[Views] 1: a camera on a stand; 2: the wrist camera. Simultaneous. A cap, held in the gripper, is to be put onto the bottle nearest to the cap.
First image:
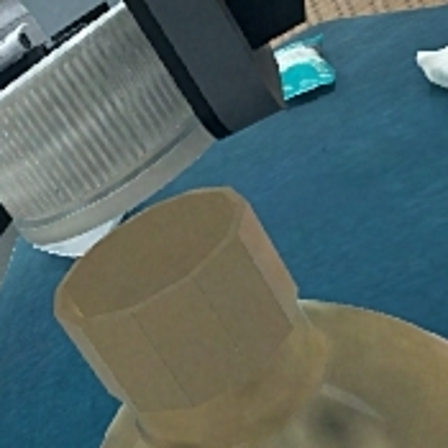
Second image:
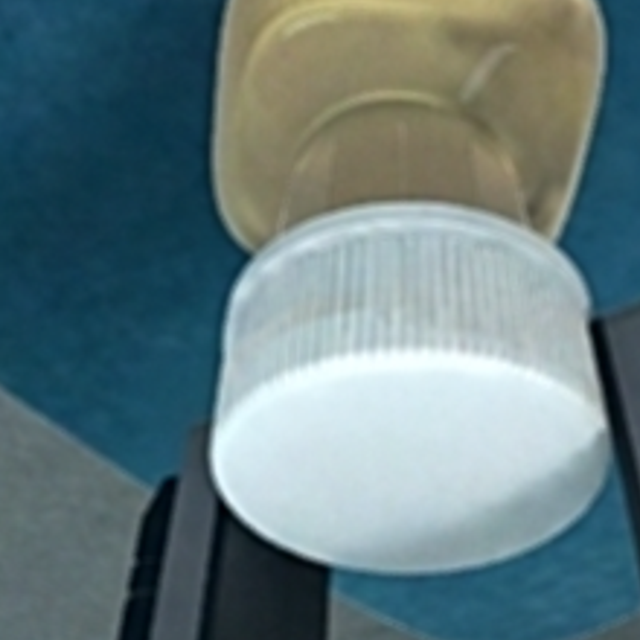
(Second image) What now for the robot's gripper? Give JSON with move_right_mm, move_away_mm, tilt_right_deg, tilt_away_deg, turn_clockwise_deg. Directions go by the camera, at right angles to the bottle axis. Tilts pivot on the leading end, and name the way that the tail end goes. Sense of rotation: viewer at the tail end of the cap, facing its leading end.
{"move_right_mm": -0.4, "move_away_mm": 6.0, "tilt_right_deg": 0, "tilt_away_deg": -4, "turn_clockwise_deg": 0}
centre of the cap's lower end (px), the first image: (125, 160)
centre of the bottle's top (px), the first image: (143, 248)
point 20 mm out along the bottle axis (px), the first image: (70, 135)
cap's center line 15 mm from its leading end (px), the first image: (66, 77)
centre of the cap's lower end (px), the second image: (409, 339)
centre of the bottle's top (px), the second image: (404, 308)
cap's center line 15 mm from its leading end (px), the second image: (411, 455)
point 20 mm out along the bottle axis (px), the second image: (406, 435)
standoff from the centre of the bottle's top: 11.9 mm
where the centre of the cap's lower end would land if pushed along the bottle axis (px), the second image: (408, 269)
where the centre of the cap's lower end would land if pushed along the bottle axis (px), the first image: (165, 224)

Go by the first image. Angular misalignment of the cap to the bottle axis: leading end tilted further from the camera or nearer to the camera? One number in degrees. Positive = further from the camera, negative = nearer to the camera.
3

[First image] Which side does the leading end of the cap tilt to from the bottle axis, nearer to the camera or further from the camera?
further
